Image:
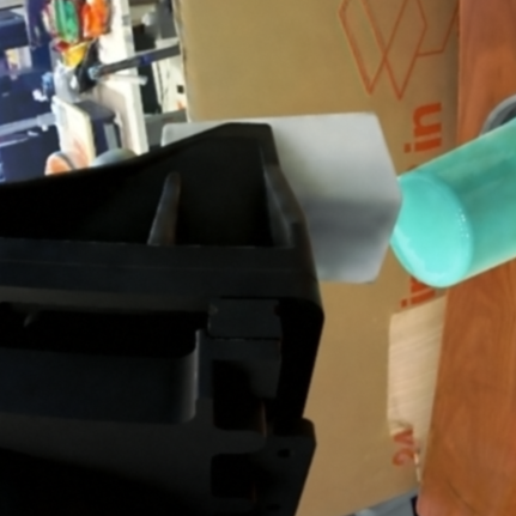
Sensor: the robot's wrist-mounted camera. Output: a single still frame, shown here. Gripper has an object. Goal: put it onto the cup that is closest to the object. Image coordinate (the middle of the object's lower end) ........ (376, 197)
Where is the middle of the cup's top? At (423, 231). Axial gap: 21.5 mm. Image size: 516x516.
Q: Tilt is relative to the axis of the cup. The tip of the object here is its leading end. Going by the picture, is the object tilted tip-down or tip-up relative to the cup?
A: tip-down

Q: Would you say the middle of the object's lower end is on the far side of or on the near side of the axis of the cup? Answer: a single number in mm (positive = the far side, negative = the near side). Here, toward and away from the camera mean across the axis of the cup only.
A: -11

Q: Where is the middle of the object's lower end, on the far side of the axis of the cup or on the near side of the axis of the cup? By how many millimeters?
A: Near side, 11 mm

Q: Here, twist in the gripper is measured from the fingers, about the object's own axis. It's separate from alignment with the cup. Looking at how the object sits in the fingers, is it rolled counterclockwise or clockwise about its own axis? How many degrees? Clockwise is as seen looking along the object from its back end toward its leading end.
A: Clockwise, 9°

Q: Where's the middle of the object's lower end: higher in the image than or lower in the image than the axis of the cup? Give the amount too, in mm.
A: Higher, 14 mm

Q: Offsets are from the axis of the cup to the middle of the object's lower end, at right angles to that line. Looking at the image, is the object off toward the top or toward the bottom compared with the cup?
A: It's off toward the top of the image.

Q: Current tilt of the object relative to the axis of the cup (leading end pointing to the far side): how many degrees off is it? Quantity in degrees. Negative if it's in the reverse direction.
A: -20

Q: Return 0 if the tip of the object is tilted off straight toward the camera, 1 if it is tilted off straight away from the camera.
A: 0
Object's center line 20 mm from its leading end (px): (305, 198)
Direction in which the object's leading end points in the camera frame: [1.00, 0.01, 0.08]
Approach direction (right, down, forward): [0.85, -0.23, 0.48]
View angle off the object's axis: 73°
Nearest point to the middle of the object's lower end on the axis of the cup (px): (372, 253)
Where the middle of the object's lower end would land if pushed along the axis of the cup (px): (428, 178)
